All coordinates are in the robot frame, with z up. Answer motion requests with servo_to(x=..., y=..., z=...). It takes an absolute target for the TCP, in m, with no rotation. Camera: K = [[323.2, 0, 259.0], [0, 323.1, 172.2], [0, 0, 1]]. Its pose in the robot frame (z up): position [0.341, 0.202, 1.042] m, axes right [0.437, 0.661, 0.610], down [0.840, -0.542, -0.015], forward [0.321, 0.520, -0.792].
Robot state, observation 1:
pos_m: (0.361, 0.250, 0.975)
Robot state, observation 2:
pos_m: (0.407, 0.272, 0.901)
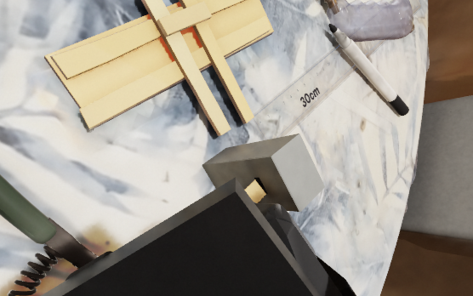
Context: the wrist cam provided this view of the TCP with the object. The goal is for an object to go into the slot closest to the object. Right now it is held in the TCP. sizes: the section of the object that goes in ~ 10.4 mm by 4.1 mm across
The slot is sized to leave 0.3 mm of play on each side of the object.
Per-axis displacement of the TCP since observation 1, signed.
(0.046, 0.022, -0.074)
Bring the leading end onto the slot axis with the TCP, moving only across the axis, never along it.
servo_to(x=0.407, y=0.272, z=0.901)
